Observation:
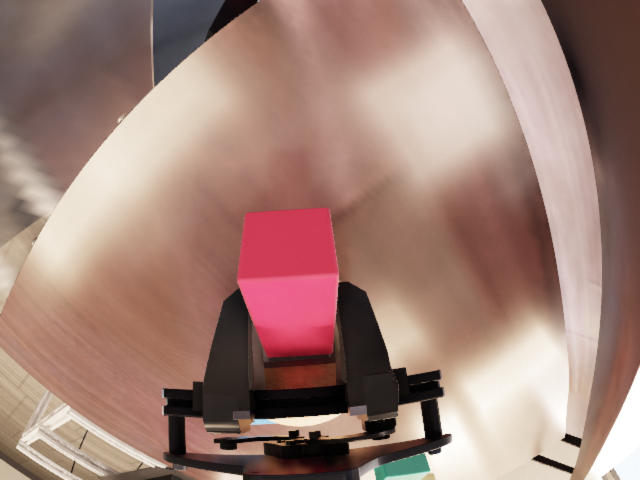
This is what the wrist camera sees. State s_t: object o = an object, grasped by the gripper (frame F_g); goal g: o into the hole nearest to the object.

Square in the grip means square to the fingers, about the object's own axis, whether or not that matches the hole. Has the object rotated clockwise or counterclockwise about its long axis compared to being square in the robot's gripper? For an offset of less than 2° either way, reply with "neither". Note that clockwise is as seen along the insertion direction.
neither
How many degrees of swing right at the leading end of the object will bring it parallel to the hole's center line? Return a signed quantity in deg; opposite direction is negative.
1
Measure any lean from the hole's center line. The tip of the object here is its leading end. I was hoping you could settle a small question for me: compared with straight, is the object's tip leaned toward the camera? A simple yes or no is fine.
No
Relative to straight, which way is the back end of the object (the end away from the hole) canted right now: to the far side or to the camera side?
Camera side
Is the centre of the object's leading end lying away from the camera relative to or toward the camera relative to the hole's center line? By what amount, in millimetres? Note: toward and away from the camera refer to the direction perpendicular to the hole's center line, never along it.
1 mm toward
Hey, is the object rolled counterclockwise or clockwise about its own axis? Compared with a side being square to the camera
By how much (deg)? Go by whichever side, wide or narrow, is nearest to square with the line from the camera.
5° clockwise
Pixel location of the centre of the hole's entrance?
[294, 331]
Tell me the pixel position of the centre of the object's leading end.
[298, 328]
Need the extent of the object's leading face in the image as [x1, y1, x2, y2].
[267, 300, 333, 358]
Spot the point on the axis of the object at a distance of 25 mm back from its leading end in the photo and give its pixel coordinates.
[294, 300]
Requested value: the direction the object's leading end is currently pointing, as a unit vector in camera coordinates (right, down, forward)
[0.00, 0.67, 0.75]
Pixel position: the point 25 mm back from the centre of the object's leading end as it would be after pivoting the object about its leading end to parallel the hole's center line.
[293, 296]
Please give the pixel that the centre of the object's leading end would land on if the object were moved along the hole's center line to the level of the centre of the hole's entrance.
[298, 332]
